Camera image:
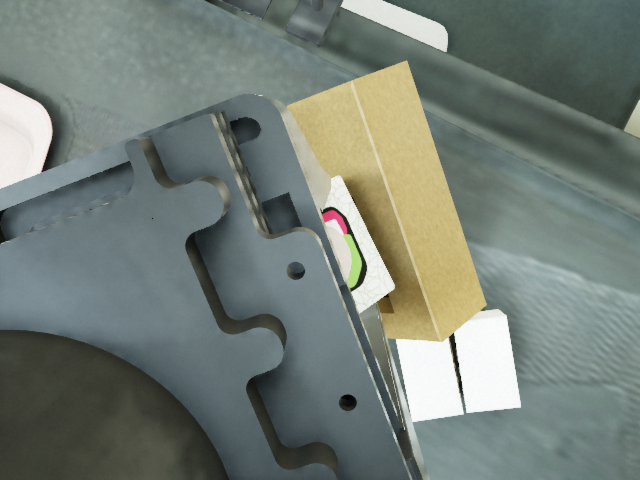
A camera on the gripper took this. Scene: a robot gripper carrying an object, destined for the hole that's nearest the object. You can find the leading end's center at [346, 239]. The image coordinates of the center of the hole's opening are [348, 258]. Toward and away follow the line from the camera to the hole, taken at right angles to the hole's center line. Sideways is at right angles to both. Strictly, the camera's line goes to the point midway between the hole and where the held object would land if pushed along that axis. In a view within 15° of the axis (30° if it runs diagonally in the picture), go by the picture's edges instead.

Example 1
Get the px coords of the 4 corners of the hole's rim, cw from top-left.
[304, 205], [353, 196], [395, 313], [344, 312]

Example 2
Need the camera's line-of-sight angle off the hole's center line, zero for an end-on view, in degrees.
51

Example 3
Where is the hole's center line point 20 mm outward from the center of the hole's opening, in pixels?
[303, 285]

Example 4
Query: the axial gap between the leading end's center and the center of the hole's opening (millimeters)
3.3

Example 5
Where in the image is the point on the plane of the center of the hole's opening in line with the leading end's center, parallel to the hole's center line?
[353, 235]

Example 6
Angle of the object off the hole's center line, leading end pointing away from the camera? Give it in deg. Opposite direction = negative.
1

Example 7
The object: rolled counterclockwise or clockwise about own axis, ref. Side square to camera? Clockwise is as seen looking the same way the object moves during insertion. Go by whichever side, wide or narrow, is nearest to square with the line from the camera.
clockwise

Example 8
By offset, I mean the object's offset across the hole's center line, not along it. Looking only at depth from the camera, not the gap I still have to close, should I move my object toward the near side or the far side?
Toward the far side.

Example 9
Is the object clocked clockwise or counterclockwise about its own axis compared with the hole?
counterclockwise

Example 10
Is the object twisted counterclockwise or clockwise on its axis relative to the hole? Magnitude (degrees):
10 degrees counterclockwise
